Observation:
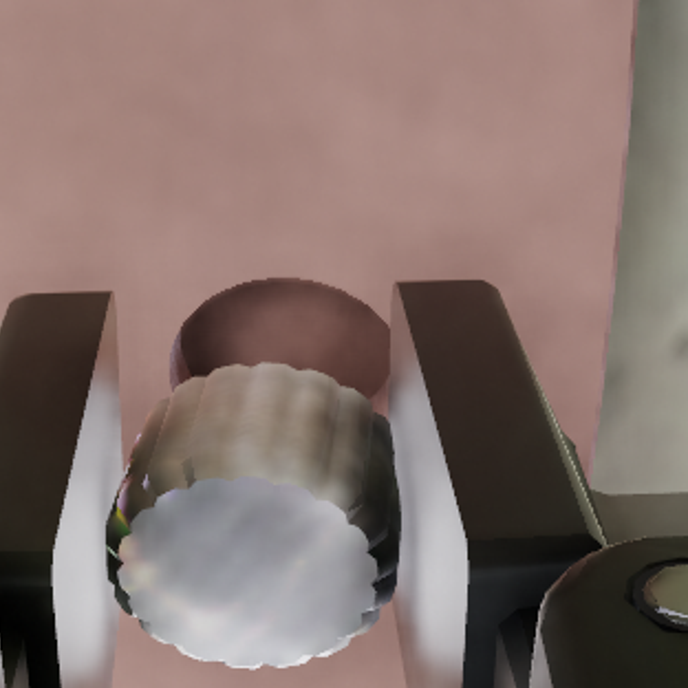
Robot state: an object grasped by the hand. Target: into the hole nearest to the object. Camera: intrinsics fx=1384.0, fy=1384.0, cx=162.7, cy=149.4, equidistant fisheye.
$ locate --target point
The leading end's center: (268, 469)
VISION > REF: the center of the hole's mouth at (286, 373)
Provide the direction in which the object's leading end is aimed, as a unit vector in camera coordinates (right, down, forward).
[0.13, -0.18, 0.97]
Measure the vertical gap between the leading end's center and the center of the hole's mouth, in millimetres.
25.0
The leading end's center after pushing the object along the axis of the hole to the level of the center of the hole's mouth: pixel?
(279, 354)
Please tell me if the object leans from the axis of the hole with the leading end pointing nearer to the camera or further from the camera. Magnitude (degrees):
0°
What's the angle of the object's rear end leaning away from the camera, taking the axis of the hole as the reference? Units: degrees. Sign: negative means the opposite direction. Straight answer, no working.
0
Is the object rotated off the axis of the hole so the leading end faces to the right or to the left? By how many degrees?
1° right
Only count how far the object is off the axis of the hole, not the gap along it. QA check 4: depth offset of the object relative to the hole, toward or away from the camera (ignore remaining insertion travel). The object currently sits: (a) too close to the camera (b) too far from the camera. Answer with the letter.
a
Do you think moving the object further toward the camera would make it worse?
Yes
